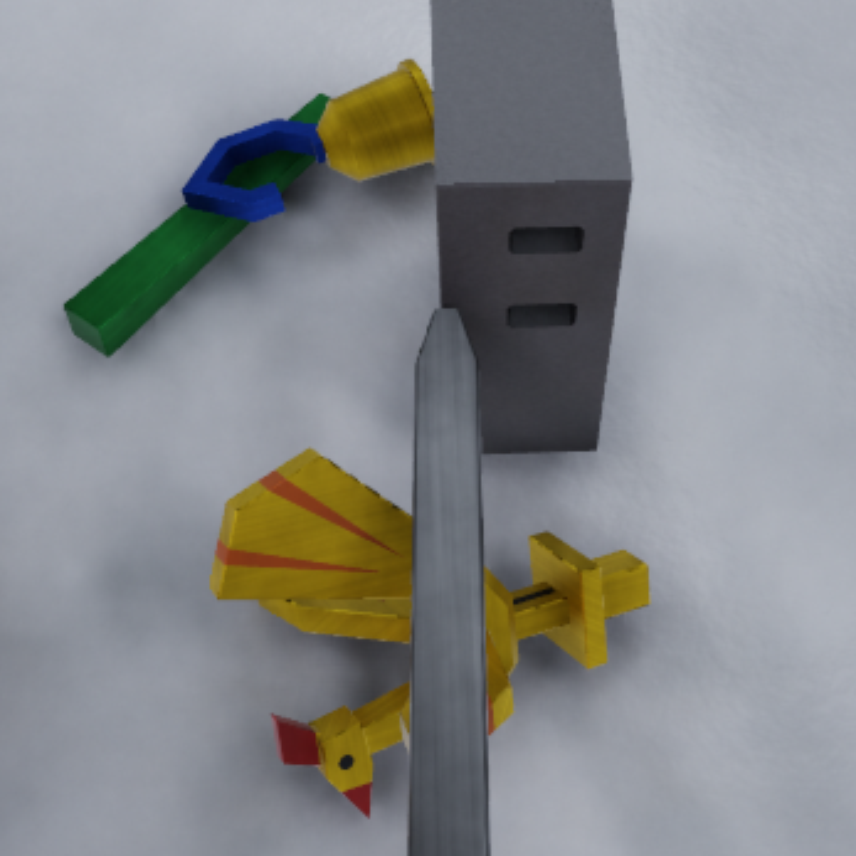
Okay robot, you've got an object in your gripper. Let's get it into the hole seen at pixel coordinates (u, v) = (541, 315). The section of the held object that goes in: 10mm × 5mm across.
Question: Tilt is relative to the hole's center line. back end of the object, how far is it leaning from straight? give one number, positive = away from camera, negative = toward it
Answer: -9°
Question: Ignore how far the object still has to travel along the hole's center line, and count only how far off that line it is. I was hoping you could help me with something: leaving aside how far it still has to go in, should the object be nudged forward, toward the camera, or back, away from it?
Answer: back
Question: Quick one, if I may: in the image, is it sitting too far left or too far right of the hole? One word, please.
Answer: left
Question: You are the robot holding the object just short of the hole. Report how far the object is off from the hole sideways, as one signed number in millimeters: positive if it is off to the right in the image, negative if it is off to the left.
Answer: -15.2 mm
